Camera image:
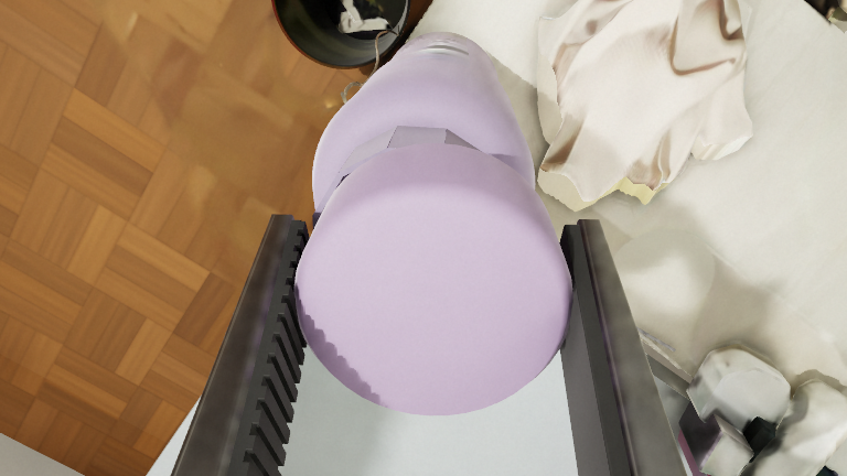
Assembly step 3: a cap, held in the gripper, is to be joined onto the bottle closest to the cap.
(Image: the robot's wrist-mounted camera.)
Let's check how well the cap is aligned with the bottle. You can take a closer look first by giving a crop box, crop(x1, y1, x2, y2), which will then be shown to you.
crop(230, 30, 640, 440)
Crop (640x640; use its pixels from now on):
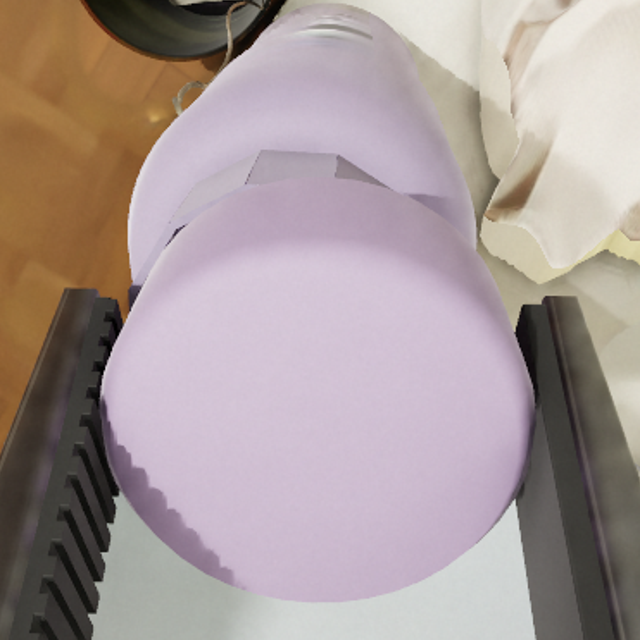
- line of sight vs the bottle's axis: 25°
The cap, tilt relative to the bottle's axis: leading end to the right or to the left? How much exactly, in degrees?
1° left
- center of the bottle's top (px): [283, 338]
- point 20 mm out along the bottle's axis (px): [271, 400]
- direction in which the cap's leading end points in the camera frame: [0.05, -0.47, 0.88]
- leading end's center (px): [320, 350]
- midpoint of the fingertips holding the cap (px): [319, 321]
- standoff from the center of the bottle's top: 3 mm
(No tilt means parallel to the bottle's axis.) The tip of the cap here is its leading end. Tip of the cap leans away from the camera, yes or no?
No
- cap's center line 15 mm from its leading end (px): [317, 404]
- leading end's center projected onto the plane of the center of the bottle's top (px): [320, 341]
